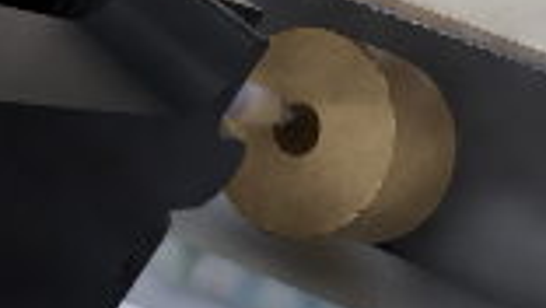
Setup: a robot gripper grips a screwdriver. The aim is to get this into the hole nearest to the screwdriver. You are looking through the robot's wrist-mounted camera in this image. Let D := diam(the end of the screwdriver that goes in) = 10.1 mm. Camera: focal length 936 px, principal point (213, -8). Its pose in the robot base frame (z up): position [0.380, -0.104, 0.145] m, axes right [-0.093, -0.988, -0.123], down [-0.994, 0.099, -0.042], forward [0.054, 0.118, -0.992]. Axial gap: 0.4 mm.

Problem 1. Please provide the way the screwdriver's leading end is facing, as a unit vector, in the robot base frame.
[-0.25, -0.46, -0.85]
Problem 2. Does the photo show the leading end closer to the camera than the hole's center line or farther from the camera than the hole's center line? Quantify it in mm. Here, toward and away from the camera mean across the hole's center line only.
Farther, 2.0 mm
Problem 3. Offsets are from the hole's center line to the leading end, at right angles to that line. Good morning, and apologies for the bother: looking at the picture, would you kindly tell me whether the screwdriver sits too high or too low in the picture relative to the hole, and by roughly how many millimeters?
Too high, by 3.2 mm
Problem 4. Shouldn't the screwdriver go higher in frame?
No
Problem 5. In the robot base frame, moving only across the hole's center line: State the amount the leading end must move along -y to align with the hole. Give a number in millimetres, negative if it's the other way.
0.6
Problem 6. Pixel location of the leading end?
(292, 115)
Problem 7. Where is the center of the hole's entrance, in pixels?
(296, 129)
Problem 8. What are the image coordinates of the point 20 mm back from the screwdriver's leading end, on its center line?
(249, 104)
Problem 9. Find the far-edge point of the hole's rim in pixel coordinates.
(274, 123)
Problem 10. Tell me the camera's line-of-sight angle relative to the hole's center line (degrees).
32°
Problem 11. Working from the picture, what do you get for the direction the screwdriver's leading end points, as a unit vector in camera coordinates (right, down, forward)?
[0.58, 0.24, 0.78]
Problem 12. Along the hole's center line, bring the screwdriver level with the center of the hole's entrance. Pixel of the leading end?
(293, 115)
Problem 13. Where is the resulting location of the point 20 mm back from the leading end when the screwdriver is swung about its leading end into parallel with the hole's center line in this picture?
(249, 104)
